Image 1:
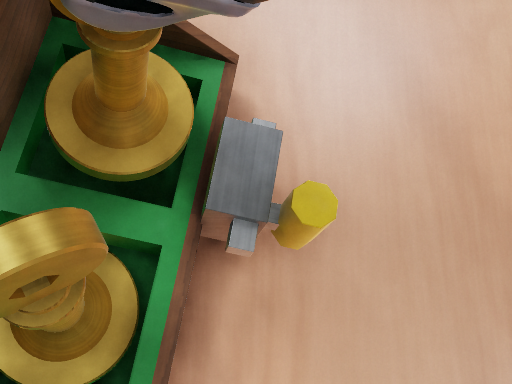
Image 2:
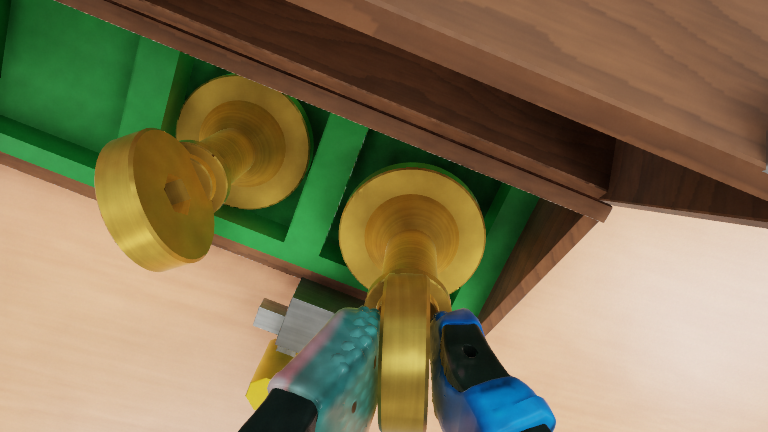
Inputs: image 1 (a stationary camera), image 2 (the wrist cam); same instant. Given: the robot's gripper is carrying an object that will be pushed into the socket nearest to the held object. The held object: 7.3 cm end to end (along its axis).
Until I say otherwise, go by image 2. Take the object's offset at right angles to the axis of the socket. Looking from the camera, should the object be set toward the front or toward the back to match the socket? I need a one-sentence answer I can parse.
It should be set toward the front.
